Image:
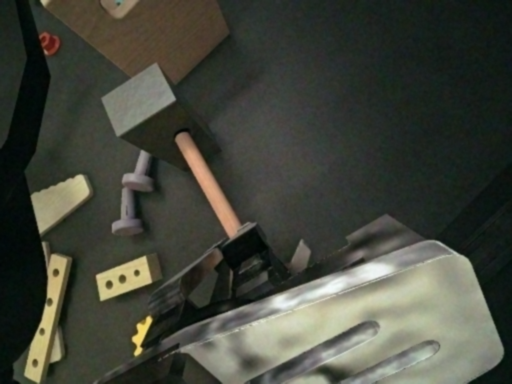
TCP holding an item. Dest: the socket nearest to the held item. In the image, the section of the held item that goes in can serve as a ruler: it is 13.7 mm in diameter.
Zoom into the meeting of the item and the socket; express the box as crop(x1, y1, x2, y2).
crop(140, 110, 240, 210)
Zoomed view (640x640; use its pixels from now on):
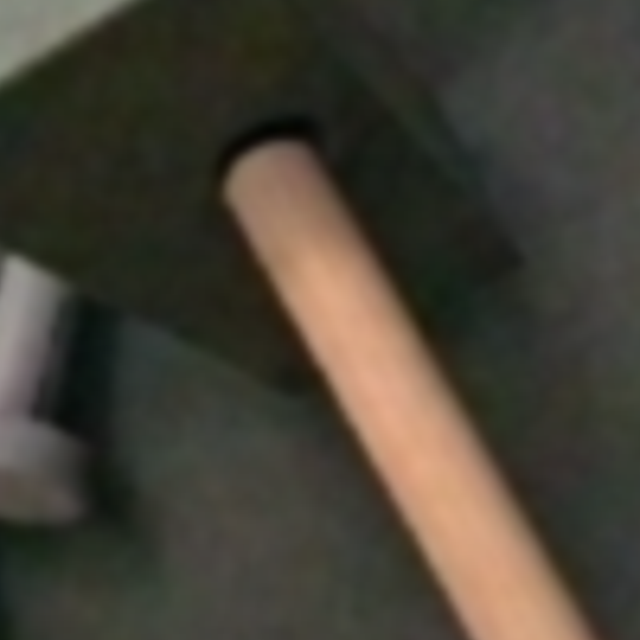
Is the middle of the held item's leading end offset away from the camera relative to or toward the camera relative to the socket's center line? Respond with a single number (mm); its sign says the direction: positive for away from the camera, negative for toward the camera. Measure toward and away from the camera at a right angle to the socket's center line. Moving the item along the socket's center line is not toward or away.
-2.0
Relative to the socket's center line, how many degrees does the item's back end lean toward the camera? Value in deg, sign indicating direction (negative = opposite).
-2
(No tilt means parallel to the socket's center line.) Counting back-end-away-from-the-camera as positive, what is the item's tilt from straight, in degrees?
2 degrees
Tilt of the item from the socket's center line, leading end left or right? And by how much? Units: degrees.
Left, 3°
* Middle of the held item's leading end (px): x=268, y=168
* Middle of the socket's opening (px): x=277, y=160
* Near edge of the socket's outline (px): x=259, y=124
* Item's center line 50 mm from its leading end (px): x=440, y=470
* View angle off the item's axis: 58°
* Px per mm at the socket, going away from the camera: 4.4
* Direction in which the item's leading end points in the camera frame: [-0.51, -0.84, 0.18]
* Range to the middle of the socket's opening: 20.2 cm
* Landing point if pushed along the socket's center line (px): x=262, y=156
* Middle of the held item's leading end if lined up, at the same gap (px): x=283, y=171
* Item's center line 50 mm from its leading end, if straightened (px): x=423, y=473
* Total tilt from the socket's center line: 3°
